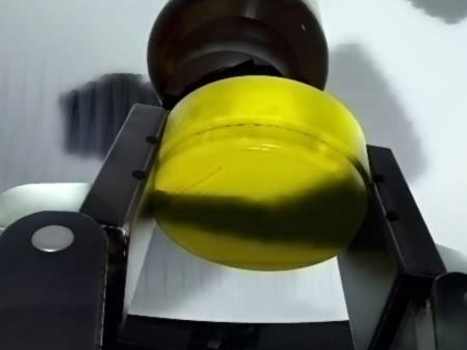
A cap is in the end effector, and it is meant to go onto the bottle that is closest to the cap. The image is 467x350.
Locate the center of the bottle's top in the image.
[230, 114]
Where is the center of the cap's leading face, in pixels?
[263, 155]
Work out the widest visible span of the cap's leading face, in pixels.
205
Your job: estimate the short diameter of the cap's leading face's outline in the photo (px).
138
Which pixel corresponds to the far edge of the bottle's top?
[225, 169]
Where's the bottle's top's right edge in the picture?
[298, 122]
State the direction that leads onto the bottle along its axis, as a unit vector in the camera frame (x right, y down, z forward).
[0.02, -0.55, 0.84]
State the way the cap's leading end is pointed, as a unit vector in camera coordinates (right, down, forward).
[0.07, -0.73, 0.68]
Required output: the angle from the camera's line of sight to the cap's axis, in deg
48
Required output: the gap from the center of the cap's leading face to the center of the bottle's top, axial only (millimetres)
19.4
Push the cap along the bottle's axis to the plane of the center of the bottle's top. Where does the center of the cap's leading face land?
[265, 107]
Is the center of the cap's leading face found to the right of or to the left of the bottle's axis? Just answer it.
right
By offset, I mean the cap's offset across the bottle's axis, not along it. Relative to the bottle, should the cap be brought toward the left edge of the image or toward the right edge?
It should be brought toward the left edge.
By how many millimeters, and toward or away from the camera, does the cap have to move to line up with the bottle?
2.9 mm away from the camera.
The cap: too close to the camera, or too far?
Too close
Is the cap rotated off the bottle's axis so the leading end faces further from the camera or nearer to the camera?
nearer
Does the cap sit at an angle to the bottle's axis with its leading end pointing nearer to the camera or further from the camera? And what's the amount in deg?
14 degrees nearer
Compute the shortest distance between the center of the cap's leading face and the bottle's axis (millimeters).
8.3
